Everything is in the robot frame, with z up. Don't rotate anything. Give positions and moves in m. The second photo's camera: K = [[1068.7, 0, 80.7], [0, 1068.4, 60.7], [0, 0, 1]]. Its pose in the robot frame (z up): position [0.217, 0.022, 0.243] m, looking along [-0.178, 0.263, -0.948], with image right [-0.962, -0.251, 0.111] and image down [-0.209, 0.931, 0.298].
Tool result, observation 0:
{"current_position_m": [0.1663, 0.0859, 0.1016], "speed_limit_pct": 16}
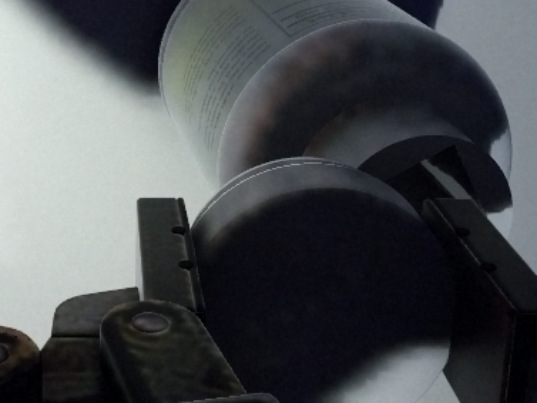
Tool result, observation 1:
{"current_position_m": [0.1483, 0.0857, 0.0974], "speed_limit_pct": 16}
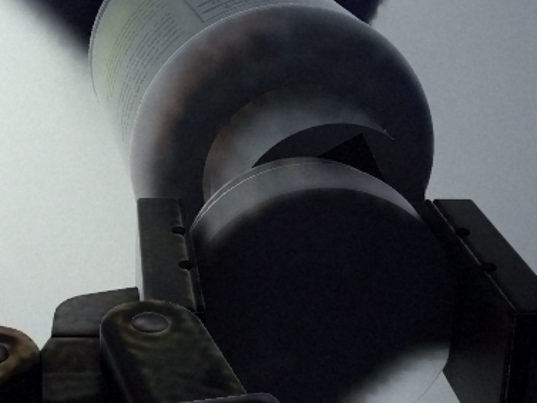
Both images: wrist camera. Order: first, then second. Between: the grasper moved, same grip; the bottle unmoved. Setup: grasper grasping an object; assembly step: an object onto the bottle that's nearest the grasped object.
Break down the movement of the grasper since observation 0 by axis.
[-0.0180, -0.0002, -0.0042]
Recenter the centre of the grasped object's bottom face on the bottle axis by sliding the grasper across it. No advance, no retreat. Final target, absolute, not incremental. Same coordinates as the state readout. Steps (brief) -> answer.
Now at [0.1483, 0.0857, 0.0974]
Move by [-0.0047, -0.0071, 0.0000]
x: 0.1483 - 0.0047 = 0.1436
y: 0.0857 - 0.0071 = 0.0786
z: 0.0974 + 0.0000 = 0.0974
So: [0.1436, 0.0786, 0.0974]
